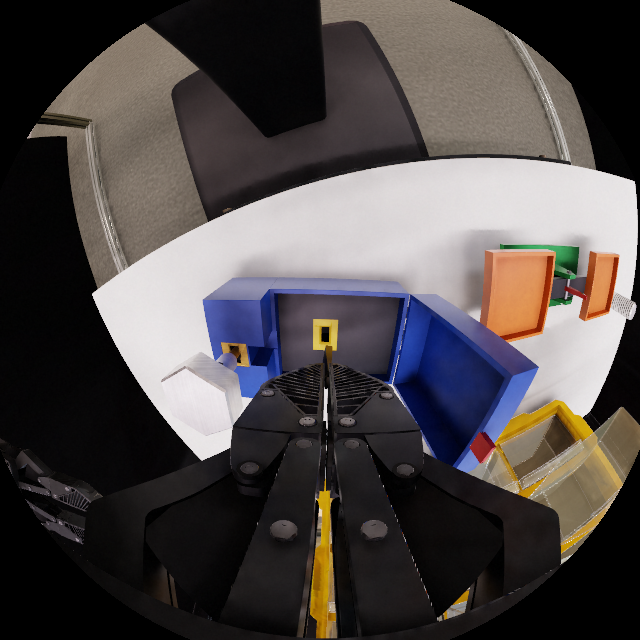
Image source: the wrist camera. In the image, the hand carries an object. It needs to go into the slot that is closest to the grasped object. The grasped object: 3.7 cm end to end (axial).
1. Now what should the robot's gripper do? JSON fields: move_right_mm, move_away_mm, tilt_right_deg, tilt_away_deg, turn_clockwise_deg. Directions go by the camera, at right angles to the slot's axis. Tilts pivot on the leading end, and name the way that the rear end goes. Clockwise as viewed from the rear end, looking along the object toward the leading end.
{"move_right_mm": -2.0, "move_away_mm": -0.1, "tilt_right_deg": 0, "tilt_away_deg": 9, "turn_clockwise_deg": -8}
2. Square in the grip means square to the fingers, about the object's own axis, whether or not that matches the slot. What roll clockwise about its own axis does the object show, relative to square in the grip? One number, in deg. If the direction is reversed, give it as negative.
+9
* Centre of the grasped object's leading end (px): (327, 353)
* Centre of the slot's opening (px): (325, 335)
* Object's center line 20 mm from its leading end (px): (327, 367)
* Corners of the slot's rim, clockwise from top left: (320, 326), (330, 326), (330, 344), (319, 343)
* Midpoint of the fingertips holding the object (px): (326, 386)
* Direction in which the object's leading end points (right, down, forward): [0.03, -0.27, 0.96]
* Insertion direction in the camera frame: [0.04, -0.42, 0.91]
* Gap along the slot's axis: 25 mm
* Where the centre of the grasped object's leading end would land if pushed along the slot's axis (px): (327, 335)
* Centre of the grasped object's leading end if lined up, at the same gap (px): (324, 353)
